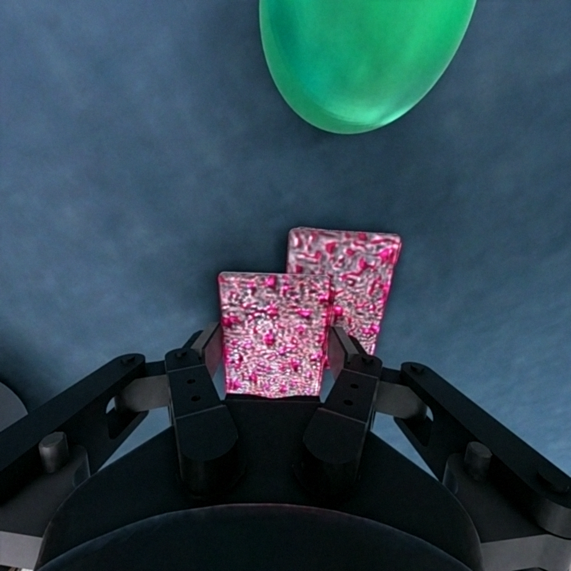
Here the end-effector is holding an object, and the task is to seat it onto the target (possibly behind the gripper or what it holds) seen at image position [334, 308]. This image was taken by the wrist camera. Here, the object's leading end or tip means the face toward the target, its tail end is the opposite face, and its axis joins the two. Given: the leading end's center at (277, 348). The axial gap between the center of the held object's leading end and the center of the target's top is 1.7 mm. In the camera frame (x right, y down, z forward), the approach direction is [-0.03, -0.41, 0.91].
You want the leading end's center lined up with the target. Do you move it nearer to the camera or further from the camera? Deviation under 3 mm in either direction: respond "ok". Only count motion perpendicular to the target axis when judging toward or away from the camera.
nearer
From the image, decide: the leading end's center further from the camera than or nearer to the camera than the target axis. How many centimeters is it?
2.07 cm further
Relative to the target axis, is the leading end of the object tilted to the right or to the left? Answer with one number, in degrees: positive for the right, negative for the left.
1
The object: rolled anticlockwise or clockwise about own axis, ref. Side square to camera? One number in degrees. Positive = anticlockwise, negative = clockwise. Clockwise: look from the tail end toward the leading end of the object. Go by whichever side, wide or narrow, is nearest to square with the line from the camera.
-1
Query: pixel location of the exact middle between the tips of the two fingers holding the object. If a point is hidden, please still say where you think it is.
(275, 340)
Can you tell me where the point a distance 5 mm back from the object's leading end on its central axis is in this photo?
(277, 353)
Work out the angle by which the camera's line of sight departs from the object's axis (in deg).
38
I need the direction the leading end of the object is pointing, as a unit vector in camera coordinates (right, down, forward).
[-0.01, -0.41, 0.91]
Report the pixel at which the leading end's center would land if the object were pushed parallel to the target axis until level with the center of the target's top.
(277, 346)
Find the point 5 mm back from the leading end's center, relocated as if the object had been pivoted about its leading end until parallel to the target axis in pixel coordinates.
(277, 353)
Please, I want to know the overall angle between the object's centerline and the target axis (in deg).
1
